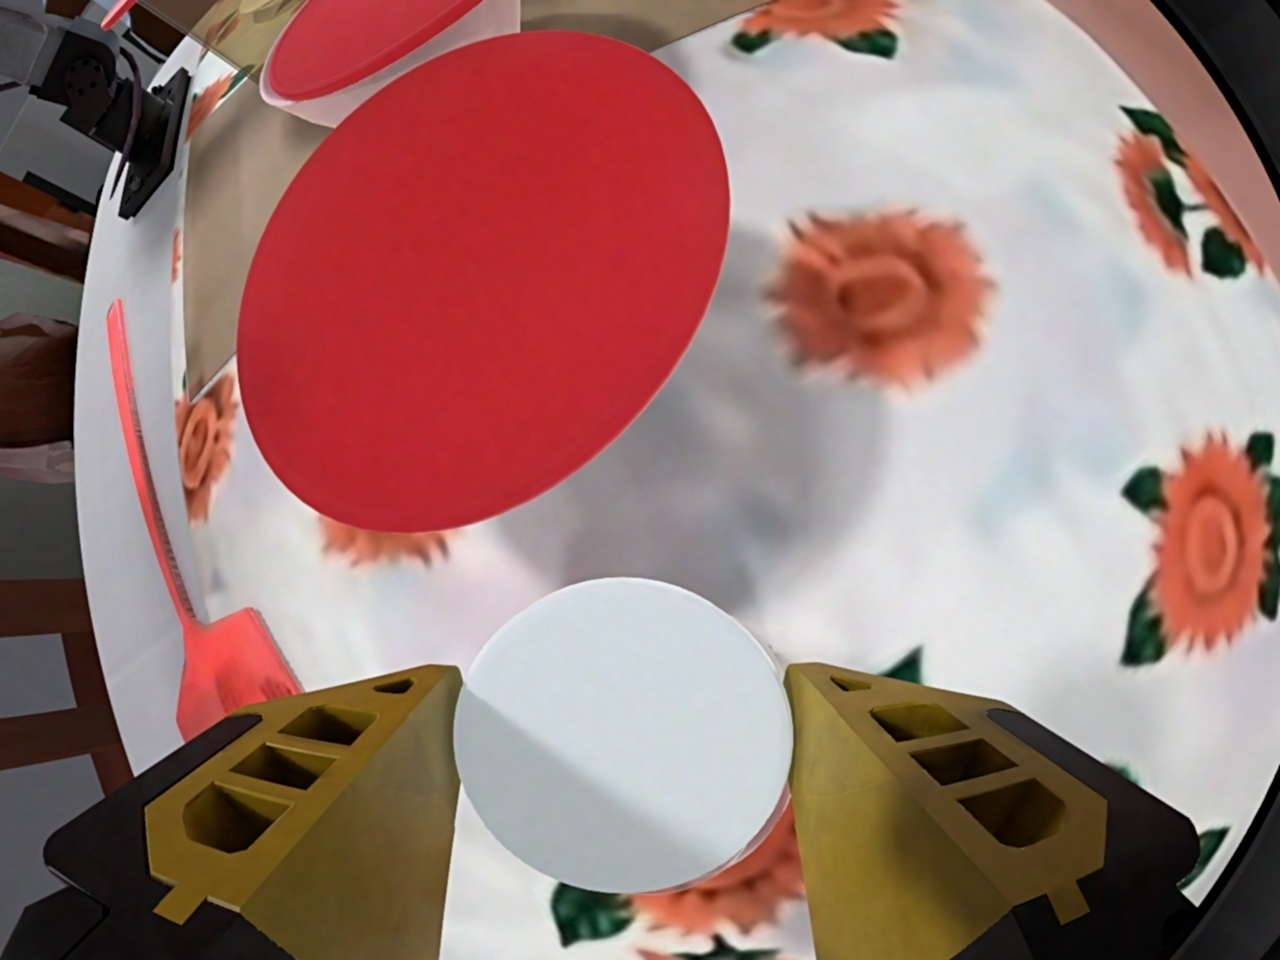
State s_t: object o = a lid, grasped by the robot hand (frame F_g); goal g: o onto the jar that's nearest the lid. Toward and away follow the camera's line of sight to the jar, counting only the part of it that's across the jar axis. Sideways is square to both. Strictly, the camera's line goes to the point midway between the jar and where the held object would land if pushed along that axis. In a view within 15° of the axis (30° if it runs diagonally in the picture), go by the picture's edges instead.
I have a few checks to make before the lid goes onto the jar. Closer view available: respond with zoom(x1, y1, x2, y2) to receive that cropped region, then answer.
zoom(300, 380, 880, 960)
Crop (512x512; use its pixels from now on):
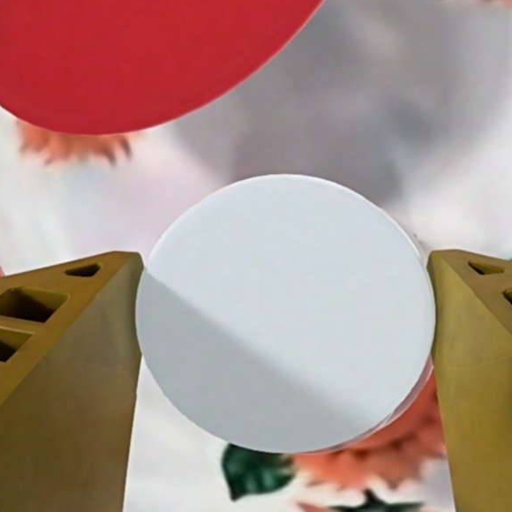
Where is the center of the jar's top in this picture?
(291, 366)
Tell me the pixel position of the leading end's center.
(285, 312)
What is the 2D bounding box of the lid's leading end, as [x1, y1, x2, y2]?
[148, 174, 422, 429]
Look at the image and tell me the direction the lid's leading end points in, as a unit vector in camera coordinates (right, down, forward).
[-0.03, 0.14, 0.99]
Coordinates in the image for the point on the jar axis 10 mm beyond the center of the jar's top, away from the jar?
(278, 385)
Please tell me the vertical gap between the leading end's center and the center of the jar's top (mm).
8.0 mm
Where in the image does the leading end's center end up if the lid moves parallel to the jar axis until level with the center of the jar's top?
(294, 300)
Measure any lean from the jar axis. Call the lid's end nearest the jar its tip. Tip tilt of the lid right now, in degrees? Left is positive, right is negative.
+12°
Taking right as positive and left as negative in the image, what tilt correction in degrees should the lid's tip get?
12°
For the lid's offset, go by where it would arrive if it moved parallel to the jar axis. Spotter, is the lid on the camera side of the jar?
Yes
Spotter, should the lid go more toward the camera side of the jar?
No
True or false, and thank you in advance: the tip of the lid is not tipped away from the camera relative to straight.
False
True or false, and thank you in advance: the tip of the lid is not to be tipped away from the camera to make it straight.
True
